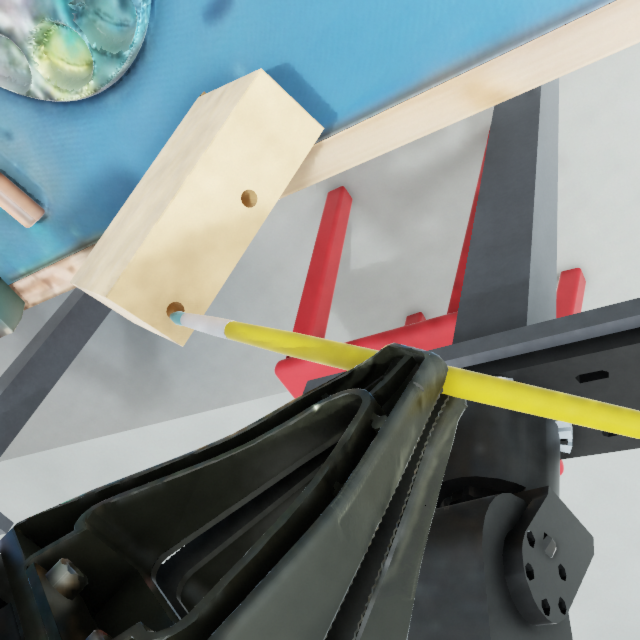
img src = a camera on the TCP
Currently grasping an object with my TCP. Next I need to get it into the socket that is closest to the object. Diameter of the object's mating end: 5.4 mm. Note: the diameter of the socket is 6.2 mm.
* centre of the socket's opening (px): x=175, y=311
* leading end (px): x=172, y=316
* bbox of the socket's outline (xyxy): [166, 301, 184, 320]
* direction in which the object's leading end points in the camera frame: [-0.56, -0.09, 0.83]
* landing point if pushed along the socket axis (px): x=169, y=315
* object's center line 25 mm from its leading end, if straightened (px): x=198, y=326

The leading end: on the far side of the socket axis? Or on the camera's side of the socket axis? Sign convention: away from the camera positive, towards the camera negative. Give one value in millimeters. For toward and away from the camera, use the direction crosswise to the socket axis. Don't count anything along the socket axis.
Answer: -1.4

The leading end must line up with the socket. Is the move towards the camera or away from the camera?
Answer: away

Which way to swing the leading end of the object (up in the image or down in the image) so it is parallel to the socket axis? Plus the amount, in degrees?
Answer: 2.9 degrees up

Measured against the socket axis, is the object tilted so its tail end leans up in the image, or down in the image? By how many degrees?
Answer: 2.9 degrees up

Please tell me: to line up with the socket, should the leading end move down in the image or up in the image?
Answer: up

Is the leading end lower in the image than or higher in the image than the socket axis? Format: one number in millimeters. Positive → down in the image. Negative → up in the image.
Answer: 2.0

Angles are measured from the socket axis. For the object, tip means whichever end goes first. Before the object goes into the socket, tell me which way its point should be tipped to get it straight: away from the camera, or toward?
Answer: Away
